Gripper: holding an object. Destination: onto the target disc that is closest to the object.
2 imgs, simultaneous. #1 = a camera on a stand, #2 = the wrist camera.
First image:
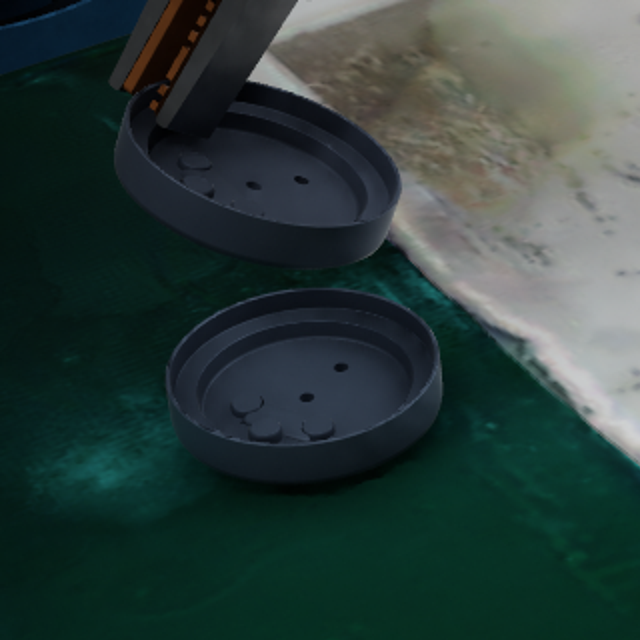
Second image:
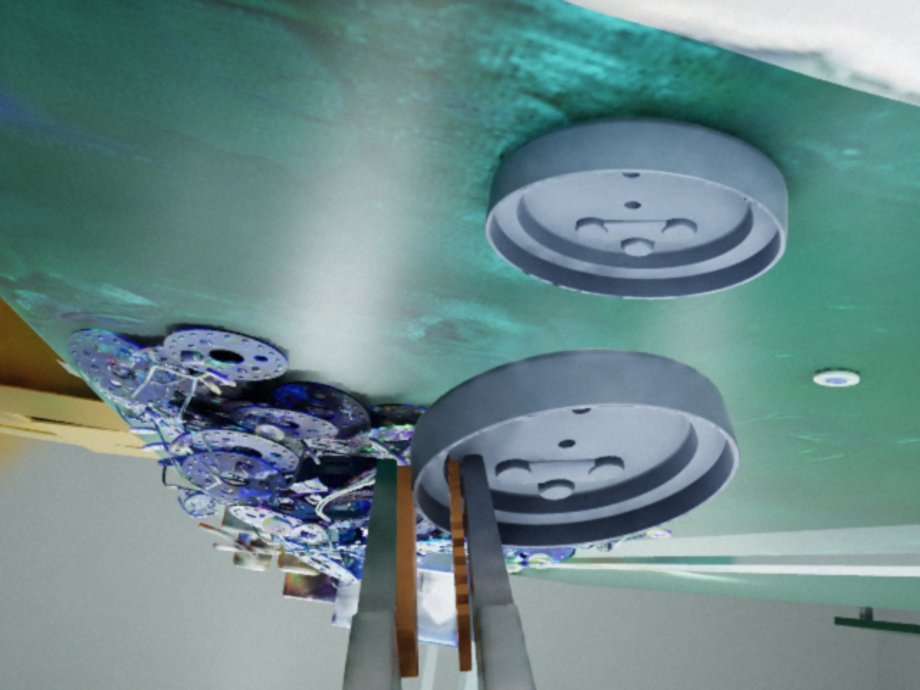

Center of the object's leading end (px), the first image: (249, 198)
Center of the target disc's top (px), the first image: (302, 363)
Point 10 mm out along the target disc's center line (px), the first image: (298, 328)
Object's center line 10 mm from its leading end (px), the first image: (261, 160)
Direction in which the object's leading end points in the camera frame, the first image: [-0.32, 0.81, 0.49]
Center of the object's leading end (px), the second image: (564, 429)
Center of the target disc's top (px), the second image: (629, 245)
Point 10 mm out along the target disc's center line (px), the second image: (625, 287)
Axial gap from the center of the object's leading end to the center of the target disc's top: 42.3 mm
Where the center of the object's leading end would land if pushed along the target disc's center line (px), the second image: (584, 242)
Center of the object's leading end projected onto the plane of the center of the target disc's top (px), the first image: (270, 350)
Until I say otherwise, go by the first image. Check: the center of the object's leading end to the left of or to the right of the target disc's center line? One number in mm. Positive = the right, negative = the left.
-7.1
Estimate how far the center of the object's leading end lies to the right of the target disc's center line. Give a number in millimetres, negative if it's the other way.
-7.1
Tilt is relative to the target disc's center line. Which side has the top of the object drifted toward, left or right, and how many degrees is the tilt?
Right, 21.6°
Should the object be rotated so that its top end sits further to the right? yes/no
no
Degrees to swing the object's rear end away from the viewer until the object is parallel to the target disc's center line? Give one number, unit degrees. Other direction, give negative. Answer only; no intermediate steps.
-1.4
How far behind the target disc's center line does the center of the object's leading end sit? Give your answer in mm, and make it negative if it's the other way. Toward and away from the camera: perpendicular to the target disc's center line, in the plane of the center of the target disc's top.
6.8
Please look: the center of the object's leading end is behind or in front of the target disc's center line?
Behind
